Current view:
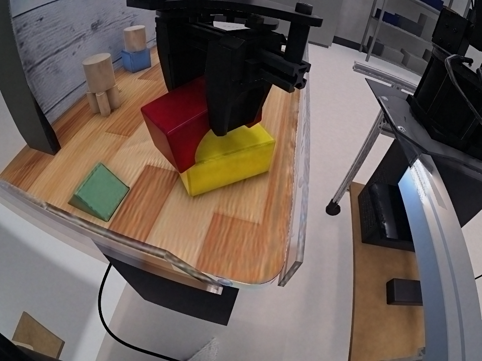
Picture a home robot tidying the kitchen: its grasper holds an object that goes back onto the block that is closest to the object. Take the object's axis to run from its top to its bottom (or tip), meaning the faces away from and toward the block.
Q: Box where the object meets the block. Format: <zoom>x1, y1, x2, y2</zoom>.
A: <zoom>50, 30, 310, 290</zoom>
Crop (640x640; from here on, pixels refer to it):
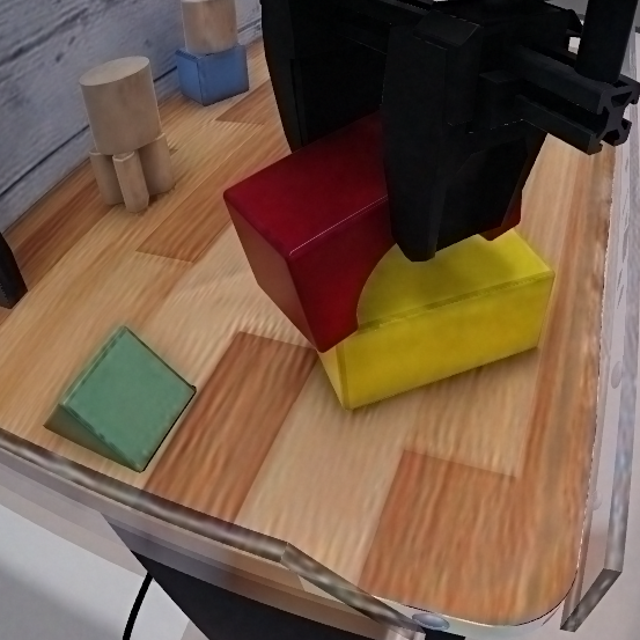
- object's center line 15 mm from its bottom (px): (383, 204)
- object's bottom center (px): (391, 252)
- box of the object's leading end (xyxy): [257, 173, 522, 357]
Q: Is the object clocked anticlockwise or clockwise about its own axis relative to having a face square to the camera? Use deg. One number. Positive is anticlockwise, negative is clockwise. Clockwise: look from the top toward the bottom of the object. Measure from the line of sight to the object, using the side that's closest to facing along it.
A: 31
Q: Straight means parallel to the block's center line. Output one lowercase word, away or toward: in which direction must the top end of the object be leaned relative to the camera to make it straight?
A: away
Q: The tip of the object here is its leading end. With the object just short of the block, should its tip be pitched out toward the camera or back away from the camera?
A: Out toward the camera
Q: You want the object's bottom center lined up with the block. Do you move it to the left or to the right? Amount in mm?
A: 10 mm right
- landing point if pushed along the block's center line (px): (391, 274)
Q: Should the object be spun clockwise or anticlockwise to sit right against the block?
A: clockwise
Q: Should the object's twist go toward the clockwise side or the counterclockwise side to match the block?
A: clockwise
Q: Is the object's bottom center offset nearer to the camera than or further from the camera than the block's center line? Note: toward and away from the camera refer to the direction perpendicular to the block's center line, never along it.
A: nearer
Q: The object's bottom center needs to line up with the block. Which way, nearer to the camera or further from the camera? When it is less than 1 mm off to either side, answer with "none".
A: further
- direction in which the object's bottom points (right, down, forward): [0.02, 0.57, 0.82]
